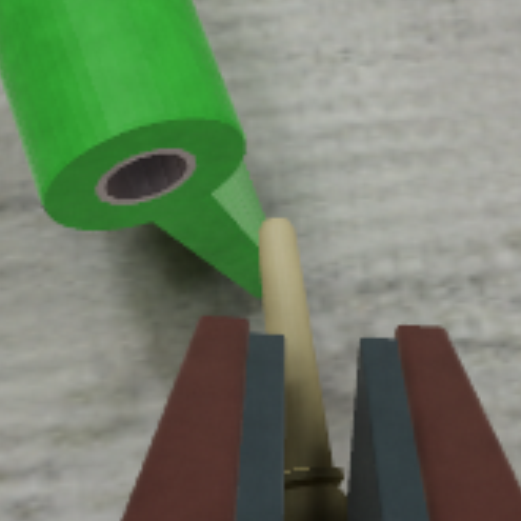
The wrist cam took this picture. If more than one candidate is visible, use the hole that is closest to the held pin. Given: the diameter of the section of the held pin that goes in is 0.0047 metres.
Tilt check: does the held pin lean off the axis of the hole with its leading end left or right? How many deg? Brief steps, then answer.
Leading end at [275, 221]
20 mm back along its center line: [302, 439]
If it were straight, that would be at [352, 421]
The difference has a component of 53.1 px left
At about 11.54 px/mm, that's 53.1 / 11.54 = 4.6 mm
Its back end leans asin(4.6 / 20) = 13° that way, so its leading end points right
Answer: 13° right
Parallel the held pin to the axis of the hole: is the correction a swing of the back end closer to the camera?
Yes
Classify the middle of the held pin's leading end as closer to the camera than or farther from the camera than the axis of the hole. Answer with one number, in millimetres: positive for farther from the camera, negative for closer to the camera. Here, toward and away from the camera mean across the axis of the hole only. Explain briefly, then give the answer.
Leading end at [275, 221], hole at [146, 177]
Gap along the axis ≈ 10.4 mm
Pushed straight in, it lands at [238, 125]
Its miss has a component of 16.3 px closer to the camera
Scale that way ≈ 4.8 px/mm
Offset = 16.3 / 4.8 = 3.4 mm
Answer: -3.4
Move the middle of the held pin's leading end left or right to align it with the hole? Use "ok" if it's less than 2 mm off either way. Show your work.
Leading end at [275, 221], hole at [146, 177]
Gap along the axis ≈ 10.4 mm
Pushed straight in, it lands at [238, 125]
Its miss has a component of 103.8 px right
Scale that way ≈ 10.67 px/mm
Offset = 103.8 / 10.67 = 9.7 mm
Answer: Left
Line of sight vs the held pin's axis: 73°
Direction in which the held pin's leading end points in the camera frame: [-0.12, -0.97, 0.23]
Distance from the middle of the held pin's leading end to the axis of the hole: 10.3 mm
